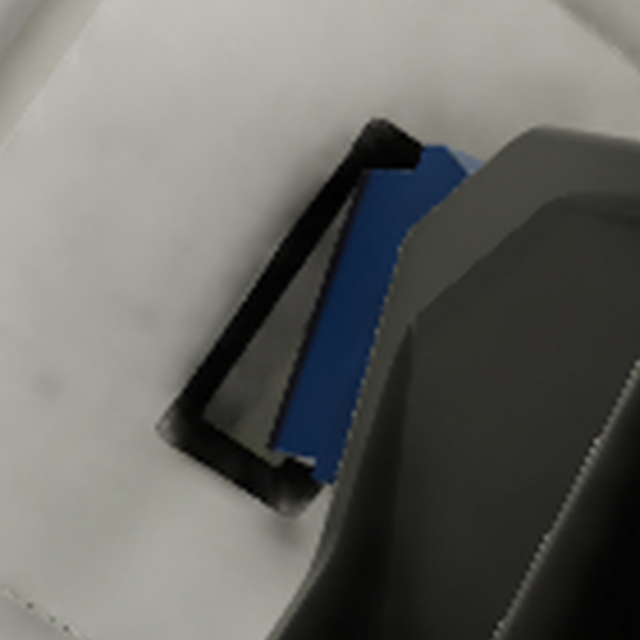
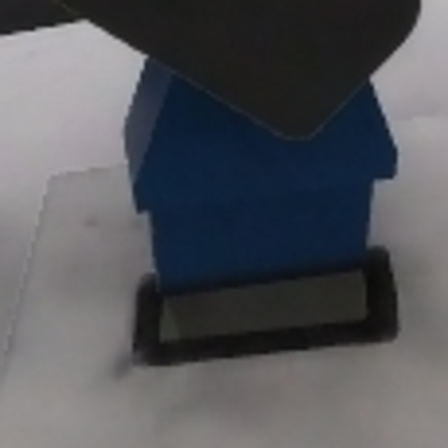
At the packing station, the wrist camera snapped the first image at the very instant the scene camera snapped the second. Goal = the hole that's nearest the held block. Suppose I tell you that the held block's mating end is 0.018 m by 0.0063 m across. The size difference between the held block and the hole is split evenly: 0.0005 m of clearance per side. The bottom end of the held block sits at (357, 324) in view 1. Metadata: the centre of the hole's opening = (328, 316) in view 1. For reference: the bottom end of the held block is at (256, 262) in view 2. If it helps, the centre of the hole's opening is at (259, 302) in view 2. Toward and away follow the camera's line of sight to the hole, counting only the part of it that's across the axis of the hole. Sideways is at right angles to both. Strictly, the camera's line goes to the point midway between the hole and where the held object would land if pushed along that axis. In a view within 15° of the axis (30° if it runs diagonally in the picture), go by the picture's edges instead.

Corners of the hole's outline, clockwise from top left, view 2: (161, 286), (362, 261), (367, 319), (155, 342)
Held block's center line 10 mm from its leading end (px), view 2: (255, 165)
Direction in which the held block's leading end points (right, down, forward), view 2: [0.07, 0.72, 0.69]
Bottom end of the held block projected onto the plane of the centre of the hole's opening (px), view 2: (264, 297)
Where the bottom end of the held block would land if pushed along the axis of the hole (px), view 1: (326, 306)
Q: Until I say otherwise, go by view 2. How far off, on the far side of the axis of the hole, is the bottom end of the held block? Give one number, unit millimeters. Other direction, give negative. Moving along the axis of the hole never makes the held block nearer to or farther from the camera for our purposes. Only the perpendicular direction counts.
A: +0.5
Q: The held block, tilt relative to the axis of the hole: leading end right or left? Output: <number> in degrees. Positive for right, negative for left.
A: -10
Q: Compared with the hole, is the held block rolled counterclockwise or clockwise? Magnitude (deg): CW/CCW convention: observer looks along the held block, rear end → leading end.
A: 12° counterclockwise
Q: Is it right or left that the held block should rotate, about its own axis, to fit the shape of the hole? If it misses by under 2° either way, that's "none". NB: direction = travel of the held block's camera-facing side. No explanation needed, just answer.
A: Left
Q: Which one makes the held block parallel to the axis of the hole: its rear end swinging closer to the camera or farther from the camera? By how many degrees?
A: 4° closer
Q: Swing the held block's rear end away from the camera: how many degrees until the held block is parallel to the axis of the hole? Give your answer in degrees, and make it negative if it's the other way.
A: -4
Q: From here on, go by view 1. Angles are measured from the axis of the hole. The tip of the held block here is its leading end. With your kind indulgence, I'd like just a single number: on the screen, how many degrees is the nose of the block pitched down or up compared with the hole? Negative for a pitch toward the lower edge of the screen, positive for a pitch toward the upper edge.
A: -9°
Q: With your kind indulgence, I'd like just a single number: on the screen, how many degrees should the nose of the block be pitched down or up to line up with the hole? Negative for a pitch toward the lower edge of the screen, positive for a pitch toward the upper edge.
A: +9°
